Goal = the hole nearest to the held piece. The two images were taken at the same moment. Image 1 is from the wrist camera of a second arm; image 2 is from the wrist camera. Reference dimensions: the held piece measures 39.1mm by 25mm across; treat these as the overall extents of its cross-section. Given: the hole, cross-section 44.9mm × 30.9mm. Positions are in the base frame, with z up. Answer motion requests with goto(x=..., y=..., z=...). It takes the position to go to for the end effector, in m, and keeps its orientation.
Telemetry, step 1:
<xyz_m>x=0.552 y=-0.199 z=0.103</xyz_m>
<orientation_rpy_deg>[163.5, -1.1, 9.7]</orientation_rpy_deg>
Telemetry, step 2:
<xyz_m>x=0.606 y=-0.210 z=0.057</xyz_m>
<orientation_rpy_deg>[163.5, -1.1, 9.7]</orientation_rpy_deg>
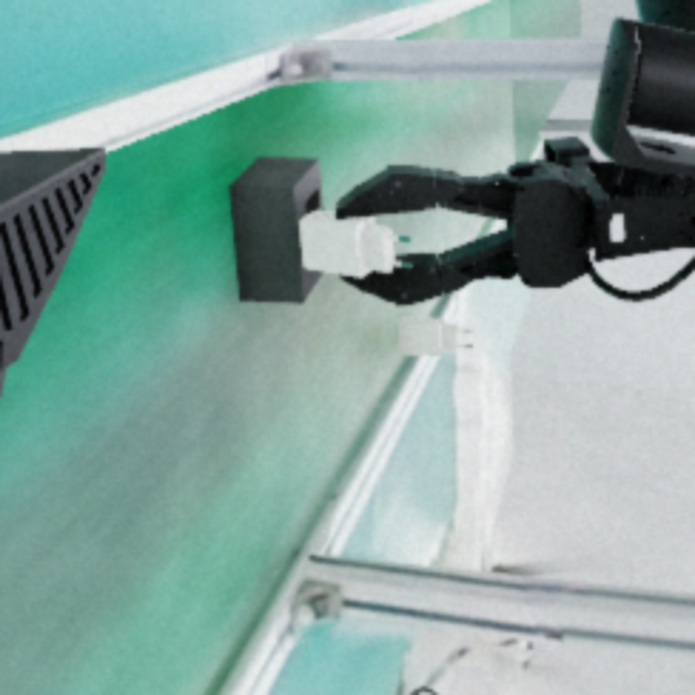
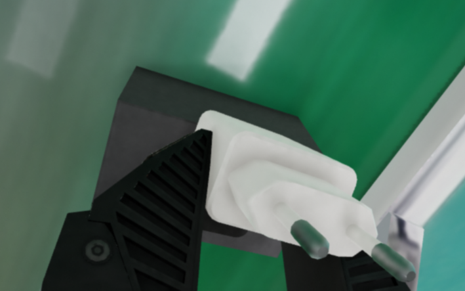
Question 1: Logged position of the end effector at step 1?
x=0.552 y=-0.199 z=0.103

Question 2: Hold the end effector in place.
goto(x=0.606, y=-0.210, z=0.057)
